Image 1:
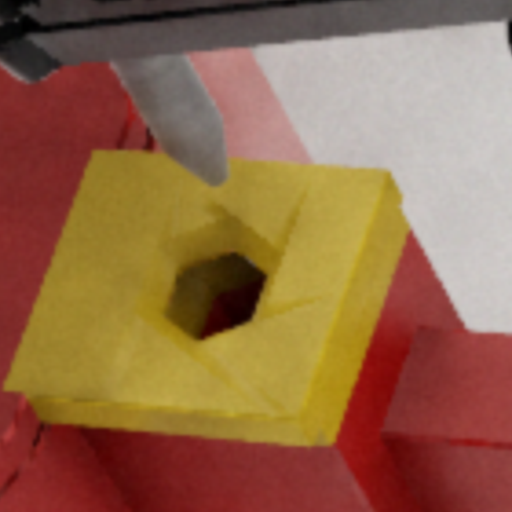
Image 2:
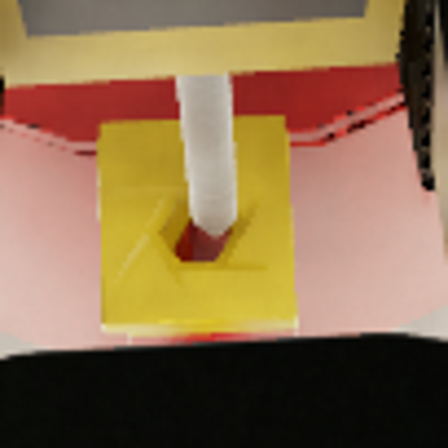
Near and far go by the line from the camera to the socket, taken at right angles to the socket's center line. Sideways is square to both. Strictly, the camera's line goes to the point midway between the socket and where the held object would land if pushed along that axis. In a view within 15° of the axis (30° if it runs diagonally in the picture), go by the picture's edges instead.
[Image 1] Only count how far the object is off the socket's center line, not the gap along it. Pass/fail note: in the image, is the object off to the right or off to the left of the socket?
Off to the right
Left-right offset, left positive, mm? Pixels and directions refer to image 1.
-3.6 mm
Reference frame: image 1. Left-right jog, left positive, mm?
3.6 mm
